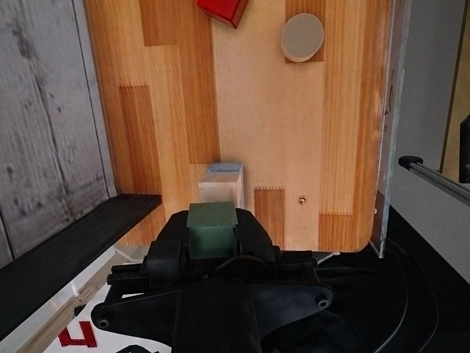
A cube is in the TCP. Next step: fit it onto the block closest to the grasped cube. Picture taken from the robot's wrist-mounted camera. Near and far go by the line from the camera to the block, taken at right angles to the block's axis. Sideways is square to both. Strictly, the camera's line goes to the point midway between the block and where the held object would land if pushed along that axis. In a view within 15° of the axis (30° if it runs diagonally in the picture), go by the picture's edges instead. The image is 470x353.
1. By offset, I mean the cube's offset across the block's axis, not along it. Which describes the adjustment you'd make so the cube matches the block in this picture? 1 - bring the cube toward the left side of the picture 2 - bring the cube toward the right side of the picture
1
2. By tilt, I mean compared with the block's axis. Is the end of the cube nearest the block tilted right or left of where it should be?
left
